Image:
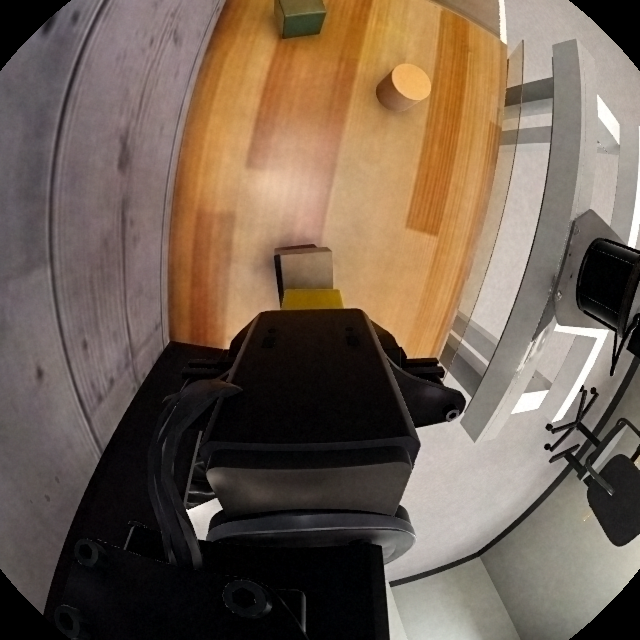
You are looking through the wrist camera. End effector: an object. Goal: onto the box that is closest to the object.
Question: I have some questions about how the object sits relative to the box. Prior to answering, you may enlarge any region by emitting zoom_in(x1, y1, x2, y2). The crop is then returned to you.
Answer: zoom_in(200, 170, 400, 370)
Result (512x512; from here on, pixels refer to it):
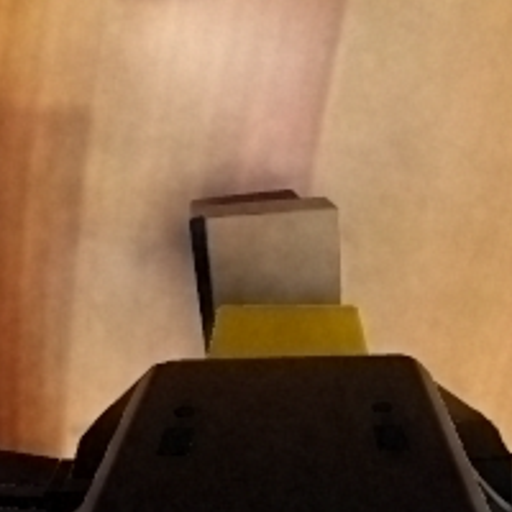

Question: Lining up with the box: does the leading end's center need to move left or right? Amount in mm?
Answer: right, 0.2 mm

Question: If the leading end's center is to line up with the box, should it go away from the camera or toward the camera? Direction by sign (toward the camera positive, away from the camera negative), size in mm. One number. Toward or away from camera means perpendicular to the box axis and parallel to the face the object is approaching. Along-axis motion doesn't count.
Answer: +0.1

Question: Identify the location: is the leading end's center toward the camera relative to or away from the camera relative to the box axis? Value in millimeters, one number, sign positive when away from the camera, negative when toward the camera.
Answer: +0.1

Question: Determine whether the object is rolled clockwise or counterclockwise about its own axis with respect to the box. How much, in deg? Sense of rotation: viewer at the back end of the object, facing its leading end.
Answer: clockwise, 3 deg

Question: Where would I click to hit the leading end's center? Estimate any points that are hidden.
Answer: (288, 370)

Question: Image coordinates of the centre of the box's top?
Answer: (280, 344)

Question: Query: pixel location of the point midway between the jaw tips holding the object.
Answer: (288, 409)

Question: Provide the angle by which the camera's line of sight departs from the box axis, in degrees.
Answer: 22 deg

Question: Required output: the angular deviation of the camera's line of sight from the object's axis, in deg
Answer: 29 deg

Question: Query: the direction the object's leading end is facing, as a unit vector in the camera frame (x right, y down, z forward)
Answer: [-0.03, -0.50, 0.87]

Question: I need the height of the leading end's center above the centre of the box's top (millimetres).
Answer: 14.8 mm

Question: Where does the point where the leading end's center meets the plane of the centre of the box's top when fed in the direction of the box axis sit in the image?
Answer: (279, 344)
